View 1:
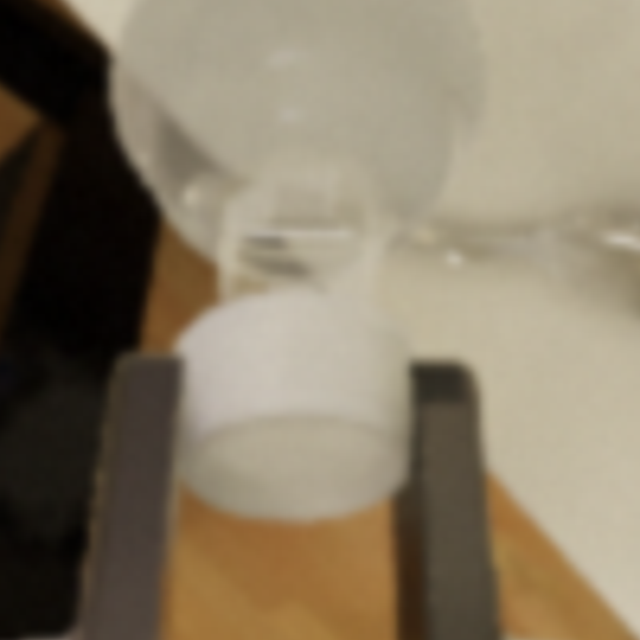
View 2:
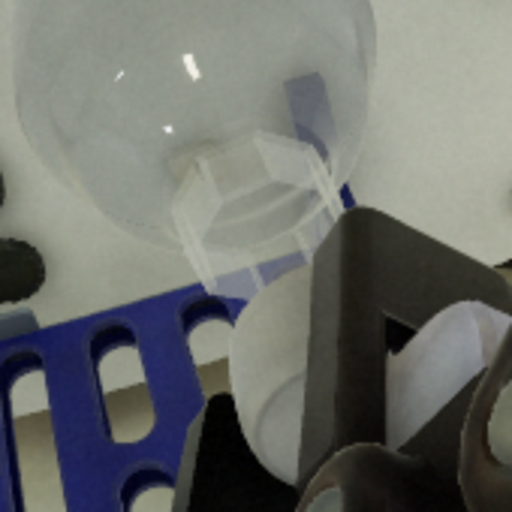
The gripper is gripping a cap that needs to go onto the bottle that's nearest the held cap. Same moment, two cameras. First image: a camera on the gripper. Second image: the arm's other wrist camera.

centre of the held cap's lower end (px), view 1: (297, 359)
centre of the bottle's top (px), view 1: (299, 275)
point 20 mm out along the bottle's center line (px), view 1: (297, 396)
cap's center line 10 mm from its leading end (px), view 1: (296, 443)
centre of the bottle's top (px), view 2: (270, 241)
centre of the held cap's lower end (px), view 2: (347, 346)
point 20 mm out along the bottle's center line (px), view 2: (319, 353)
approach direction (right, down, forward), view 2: [-0.34, -0.51, 0.79]
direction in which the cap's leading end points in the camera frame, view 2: [-0.15, -0.44, 0.89]
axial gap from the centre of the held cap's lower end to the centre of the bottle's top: 19 mm
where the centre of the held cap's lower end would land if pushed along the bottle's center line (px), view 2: (298, 245)
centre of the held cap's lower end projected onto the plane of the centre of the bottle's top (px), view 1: (299, 250)

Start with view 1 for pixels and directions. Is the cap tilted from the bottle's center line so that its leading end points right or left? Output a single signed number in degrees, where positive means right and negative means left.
0

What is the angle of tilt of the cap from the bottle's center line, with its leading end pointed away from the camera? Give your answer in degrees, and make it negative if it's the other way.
-13

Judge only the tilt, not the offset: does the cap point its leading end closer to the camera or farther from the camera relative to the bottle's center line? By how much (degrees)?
closer, 13°

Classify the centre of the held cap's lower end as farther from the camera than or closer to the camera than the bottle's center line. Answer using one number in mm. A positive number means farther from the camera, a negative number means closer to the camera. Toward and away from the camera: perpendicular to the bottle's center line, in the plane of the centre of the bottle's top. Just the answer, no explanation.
-4

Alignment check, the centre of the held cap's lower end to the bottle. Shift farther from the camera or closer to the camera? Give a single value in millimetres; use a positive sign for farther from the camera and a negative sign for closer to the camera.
4
